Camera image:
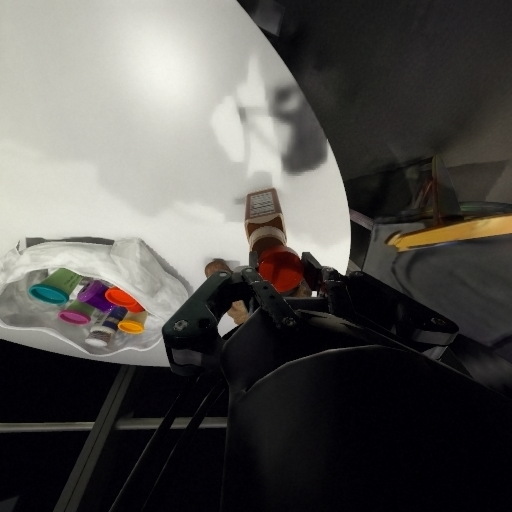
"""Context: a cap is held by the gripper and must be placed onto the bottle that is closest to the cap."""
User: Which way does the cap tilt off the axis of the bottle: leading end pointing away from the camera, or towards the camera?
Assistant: Away
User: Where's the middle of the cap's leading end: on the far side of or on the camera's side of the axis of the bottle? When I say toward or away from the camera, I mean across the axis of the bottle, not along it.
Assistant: Far side
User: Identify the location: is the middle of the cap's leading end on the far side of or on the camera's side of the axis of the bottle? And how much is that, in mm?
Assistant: Far side, 13.0 mm
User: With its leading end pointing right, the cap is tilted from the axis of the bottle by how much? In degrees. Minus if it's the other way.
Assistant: -2.7
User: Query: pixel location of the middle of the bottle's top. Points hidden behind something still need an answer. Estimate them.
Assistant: x=268, y=250
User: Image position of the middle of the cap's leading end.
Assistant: x=278, y=265
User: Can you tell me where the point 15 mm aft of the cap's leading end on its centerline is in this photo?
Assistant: x=281, y=273
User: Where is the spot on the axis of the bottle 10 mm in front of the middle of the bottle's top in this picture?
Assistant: x=269, y=256
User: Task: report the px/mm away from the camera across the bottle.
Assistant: 0.7
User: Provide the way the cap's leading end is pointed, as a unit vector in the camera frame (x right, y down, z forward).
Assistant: [-0.02, -0.41, 0.91]
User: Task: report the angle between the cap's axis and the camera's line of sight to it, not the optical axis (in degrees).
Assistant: 28.7°
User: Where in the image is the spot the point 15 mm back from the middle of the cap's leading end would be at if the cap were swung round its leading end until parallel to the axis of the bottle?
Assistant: x=280, y=277
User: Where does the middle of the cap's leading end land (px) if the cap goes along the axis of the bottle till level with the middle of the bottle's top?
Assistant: x=277, y=258
